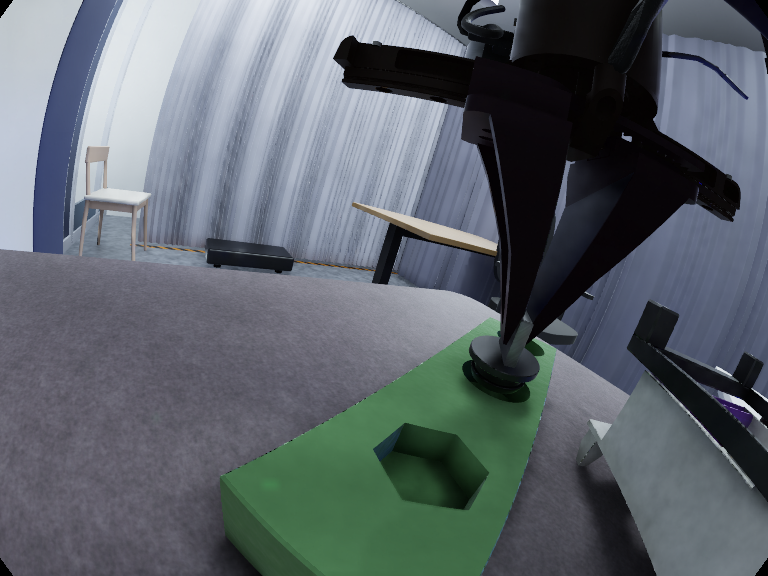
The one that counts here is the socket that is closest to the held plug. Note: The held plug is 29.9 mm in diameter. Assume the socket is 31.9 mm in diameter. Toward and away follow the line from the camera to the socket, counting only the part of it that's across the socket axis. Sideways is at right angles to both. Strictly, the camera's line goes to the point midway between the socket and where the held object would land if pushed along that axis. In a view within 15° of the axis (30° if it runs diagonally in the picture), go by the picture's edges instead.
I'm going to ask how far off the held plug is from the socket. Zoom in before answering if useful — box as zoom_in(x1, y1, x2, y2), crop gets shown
zoom_in(420, 310, 560, 450)
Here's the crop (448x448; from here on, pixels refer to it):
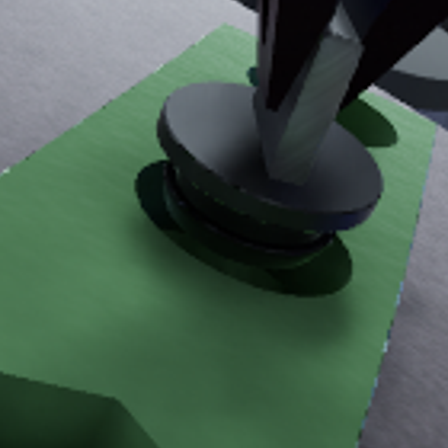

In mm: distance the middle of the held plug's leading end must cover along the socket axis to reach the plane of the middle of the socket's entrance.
1.2 mm

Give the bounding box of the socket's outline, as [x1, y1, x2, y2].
[135, 158, 353, 296]

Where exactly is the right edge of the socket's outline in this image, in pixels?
[352, 274]

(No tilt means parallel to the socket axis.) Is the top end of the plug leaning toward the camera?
Yes

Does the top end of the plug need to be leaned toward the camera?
No

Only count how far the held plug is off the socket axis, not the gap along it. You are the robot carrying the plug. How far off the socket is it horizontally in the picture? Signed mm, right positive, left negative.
-0.8 mm

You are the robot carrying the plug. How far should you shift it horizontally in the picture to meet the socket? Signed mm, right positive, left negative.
+0.8 mm

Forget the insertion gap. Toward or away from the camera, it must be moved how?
Away from the camera

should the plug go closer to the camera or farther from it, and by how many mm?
farther from the camera, 2.4 mm

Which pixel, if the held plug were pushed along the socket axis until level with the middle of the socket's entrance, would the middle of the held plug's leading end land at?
[237, 227]

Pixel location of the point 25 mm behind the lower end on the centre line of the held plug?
[314, 49]

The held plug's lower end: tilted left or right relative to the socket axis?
Right

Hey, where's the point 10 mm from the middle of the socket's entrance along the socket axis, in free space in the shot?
[278, 158]

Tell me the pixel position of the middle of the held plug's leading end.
[241, 219]

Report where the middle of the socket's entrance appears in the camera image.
[246, 222]

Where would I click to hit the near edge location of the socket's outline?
[220, 272]
